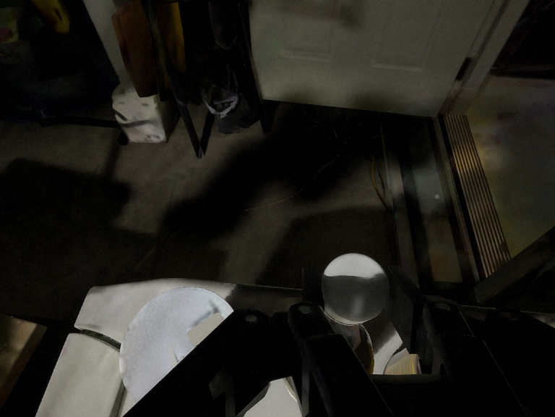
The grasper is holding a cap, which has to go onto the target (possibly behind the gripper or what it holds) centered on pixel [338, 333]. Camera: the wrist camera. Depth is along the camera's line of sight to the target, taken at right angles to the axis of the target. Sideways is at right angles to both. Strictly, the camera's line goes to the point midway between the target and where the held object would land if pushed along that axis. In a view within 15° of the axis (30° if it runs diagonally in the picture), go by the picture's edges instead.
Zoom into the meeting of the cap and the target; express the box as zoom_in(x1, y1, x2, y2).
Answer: zoom_in(280, 240, 440, 400)
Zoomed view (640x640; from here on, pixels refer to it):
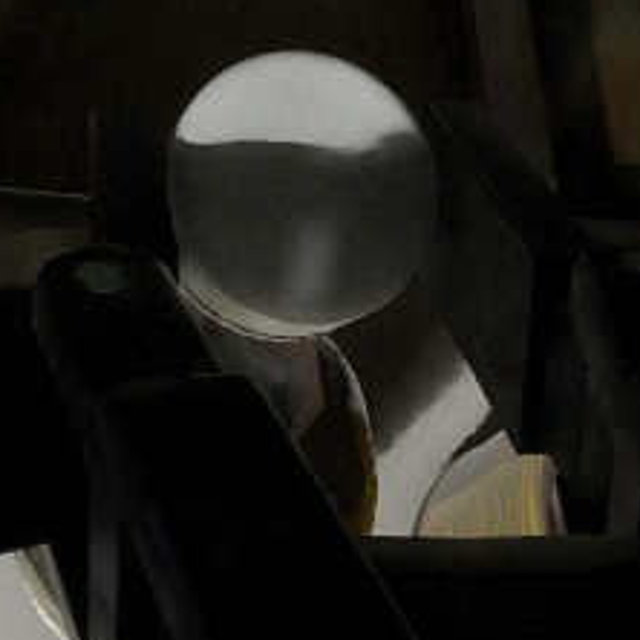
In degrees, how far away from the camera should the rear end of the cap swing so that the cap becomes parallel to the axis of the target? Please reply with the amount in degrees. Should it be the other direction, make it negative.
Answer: 10
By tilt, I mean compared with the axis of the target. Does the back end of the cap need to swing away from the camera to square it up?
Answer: Yes
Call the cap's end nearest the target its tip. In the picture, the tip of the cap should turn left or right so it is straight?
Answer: right
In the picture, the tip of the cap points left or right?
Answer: left
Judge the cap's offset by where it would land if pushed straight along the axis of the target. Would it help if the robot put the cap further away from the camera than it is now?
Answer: No
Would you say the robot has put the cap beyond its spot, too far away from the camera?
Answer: Yes
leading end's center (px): (275, 207)
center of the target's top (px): (234, 371)
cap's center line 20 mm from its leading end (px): (307, 182)
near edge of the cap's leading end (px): (213, 320)
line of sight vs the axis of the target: 16 degrees
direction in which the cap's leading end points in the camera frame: [0.01, 0.35, 0.94]
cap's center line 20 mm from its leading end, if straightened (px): (304, 145)
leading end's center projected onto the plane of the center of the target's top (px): (232, 298)
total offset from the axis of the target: 10 mm
